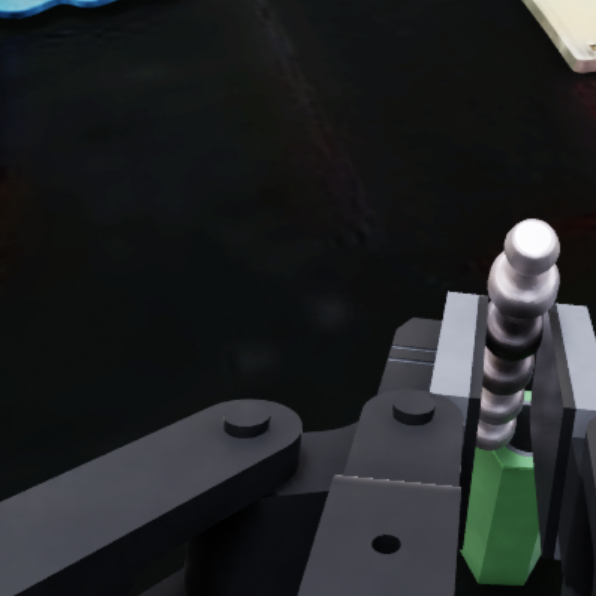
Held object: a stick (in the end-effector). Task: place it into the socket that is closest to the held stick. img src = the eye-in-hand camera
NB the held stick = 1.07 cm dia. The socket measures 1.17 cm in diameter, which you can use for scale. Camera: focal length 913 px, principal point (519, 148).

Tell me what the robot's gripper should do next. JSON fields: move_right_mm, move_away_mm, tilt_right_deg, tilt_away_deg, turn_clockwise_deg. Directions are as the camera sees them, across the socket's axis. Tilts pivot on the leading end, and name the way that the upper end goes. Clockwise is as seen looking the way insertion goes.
{"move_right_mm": 8.1, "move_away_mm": 3.9, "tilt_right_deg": -1, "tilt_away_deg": 15, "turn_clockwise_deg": 0}
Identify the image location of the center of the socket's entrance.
(528, 428)
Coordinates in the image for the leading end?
(489, 425)
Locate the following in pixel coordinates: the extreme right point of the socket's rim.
(555, 434)
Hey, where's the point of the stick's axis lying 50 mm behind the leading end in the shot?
(513, 324)
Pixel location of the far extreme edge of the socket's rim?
(532, 405)
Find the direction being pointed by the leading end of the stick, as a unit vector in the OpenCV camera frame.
[-0.11, 0.58, 0.81]
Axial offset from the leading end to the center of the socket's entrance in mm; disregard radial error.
3.5 mm
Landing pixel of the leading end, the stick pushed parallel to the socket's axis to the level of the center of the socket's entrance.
(487, 435)
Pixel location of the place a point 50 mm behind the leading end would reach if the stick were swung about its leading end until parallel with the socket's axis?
(520, 260)
